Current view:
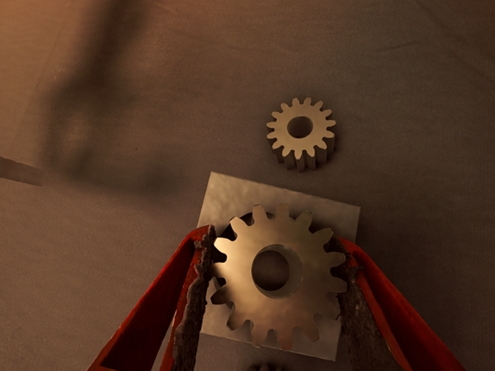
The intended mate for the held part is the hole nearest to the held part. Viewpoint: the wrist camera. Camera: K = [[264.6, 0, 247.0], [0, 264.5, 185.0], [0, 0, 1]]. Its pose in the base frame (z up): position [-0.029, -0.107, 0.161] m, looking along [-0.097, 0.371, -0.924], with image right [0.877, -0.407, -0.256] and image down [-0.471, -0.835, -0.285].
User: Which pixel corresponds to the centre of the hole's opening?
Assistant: (265, 264)
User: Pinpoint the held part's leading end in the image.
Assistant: (270, 270)
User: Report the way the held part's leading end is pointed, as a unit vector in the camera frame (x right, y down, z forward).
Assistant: [-0.01, 0.30, 0.96]
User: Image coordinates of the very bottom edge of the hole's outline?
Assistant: (265, 321)
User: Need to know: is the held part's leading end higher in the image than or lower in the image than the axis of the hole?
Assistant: Lower
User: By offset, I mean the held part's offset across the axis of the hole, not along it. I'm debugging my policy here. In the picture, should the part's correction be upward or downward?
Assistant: Upward
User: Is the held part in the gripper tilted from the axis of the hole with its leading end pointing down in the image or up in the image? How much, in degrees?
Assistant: Down, 10 degrees
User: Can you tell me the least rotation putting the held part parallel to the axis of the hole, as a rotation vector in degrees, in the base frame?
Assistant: [10, 0, -2]
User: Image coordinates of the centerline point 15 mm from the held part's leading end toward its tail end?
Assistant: (274, 270)
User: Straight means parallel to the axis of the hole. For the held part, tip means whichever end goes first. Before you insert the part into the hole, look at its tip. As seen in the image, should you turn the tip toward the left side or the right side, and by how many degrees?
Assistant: The left side, 4 degrees
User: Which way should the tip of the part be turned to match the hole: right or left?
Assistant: Left
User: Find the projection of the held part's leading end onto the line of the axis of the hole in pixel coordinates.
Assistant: (266, 266)
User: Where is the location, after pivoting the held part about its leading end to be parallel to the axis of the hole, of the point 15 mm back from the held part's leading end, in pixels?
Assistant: (277, 278)
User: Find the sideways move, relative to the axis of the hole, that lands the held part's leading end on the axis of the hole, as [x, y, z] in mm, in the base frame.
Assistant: [-0.5, 1.8, 0.7]
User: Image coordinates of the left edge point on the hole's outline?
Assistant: (210, 265)
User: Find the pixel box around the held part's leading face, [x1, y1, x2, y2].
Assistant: [216, 216, 324, 330]
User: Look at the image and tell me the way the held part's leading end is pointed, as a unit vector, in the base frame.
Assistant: [-0.24, 0.11, -0.97]
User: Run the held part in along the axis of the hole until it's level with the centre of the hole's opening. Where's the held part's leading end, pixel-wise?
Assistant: (268, 268)
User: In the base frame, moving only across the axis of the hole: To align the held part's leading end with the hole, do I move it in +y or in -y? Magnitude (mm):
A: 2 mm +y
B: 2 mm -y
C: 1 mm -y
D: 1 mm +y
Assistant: A
